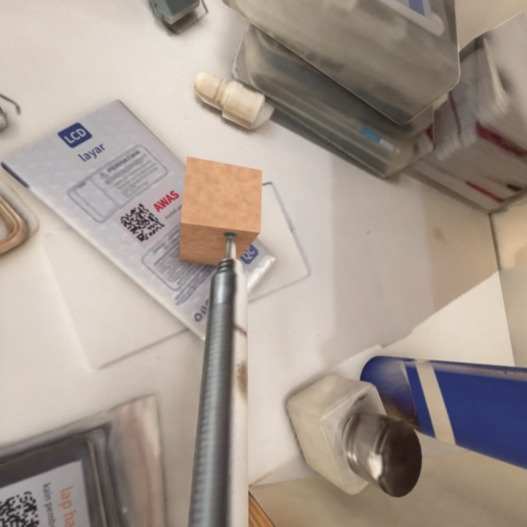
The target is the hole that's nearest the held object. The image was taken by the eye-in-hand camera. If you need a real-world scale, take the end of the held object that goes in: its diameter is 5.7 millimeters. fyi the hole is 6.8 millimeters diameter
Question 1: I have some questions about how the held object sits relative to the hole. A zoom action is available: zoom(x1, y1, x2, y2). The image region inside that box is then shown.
zoom(180, 200, 280, 300)
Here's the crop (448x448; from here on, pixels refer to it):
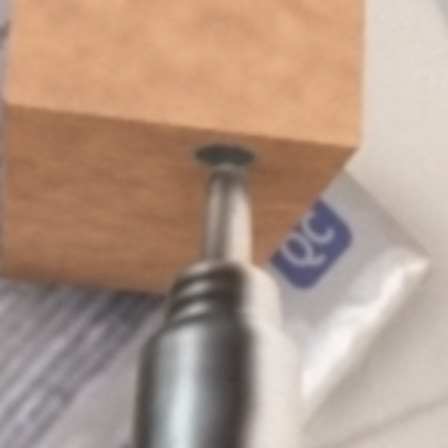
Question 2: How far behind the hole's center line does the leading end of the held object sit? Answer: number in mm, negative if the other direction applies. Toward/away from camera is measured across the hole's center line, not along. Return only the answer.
5
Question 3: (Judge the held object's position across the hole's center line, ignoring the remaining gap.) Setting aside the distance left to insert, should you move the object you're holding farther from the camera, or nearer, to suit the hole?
Nearer
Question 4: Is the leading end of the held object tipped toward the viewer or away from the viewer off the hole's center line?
away
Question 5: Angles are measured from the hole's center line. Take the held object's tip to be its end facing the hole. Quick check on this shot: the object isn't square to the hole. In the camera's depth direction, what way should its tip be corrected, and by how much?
Toward the camera, 24°
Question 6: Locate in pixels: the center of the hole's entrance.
(224,156)
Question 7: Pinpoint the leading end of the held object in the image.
(229,179)
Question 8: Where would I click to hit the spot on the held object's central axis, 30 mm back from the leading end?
(219,395)
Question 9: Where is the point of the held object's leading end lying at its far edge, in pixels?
(228,193)
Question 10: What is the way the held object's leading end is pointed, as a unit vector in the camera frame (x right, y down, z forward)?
[-0.04, -0.79, 0.62]
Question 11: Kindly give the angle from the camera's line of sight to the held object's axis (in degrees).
47°
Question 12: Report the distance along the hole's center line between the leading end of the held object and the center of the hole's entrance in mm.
1 mm
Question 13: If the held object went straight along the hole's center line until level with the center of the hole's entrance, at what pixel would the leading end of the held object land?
(229,170)
